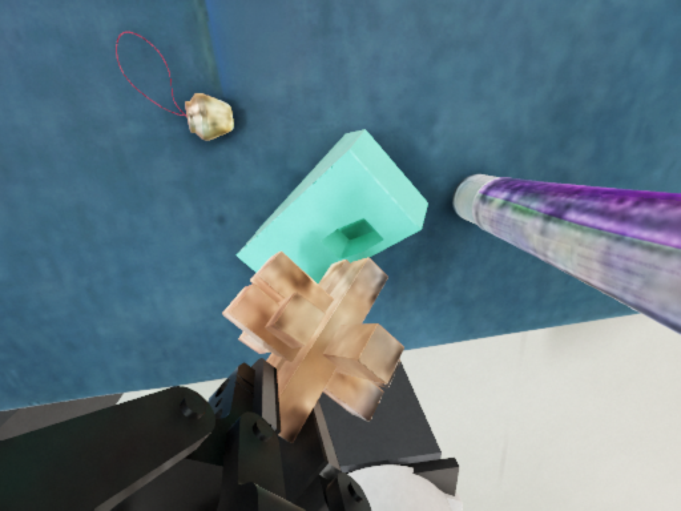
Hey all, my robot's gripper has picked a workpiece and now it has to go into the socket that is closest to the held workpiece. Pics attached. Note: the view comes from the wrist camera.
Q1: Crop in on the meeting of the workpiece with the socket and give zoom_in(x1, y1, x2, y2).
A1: zoom_in(180, 120, 480, 420)
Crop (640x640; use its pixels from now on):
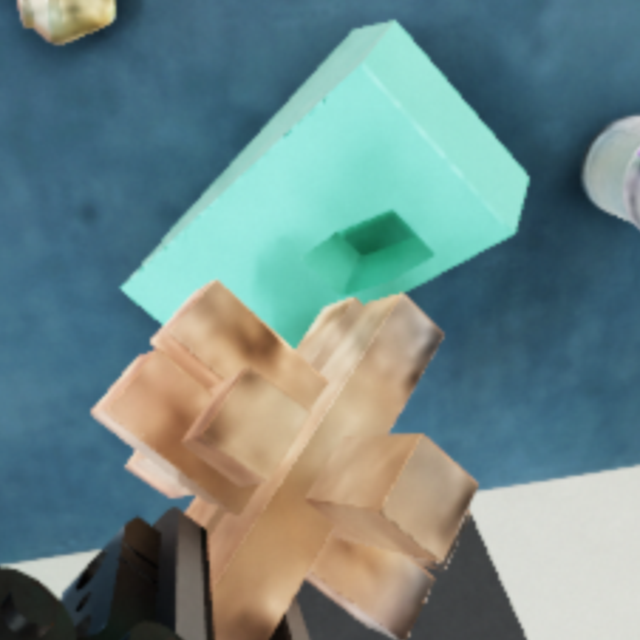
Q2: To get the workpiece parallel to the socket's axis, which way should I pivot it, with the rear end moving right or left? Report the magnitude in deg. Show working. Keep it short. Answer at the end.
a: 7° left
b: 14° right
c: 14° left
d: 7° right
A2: Leading end at (381, 318)
50 mm back along its center line: (252, 519)
If it were straight, that would be at (295, 519)
The difference has a component of 37.1 px left
At about 5.7 px/mm, that's 37.1 / 5.7 = 6.5 mm
Its rear end leans asin(6.5 / 50) = 7° that way, so its leading end points right
=> d
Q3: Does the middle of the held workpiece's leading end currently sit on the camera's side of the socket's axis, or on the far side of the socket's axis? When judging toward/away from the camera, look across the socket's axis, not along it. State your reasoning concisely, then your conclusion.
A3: Leading end at (381, 318), socket at (364, 256)
Gap along the axis ≈ 9.1 mm
Pushed straight in, it lands at (393, 291)
Its miss has a component of 19.9 px away from the camera
Scale that way ≈ 3.18 px/mm
Offset = 19.9 / 3.18 = 6.3 mm
=> Far side
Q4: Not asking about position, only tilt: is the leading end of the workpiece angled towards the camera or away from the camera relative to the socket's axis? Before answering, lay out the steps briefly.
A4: If it were straight, the workpiece would be seen about 47° from end-on
It's seen about 62° from end-on
Its rear end leans 62 - 47 = 15° away from the camera, so its leading end points towards the camera
=> Towards
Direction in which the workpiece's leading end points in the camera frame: [0.50, -0.72, 0.48]
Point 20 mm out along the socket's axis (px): (334, 316)
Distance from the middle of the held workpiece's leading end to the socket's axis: 11.2 mm
